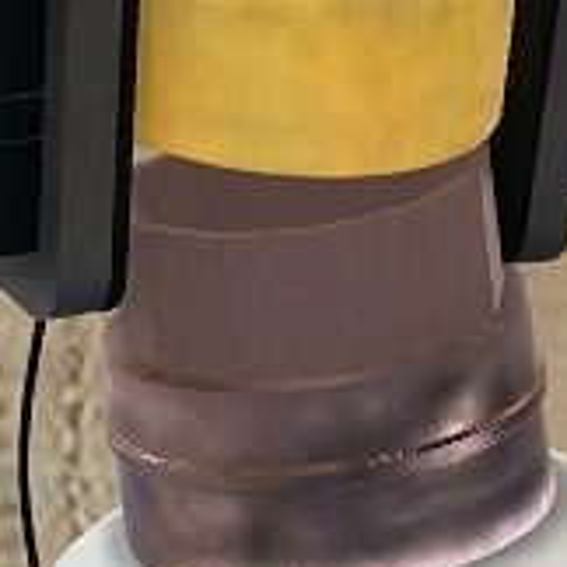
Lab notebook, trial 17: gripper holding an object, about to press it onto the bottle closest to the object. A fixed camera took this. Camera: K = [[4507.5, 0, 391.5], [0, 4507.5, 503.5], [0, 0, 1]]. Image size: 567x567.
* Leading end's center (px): (275, 86)
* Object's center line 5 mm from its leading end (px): (281, 34)
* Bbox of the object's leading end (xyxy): [48, 1, 500, 179]
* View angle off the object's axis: 68°
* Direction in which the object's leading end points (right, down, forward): [-0.12, 0.88, 0.46]
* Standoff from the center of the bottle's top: 7.4 mm
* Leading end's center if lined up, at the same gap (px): (286, 94)
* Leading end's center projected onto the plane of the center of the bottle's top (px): (285, 164)

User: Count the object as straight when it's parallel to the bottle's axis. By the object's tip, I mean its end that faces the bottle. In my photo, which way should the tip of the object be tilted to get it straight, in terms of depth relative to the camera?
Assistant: Toward the camera

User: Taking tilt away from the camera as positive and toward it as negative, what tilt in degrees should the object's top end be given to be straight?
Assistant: +7°

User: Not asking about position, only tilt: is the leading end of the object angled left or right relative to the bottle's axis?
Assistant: Left

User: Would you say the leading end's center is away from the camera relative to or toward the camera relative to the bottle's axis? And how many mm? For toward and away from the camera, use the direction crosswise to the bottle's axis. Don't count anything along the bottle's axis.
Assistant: 3.0 mm away

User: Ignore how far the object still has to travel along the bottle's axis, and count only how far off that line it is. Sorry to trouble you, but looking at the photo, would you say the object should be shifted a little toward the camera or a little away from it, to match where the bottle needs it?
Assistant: toward
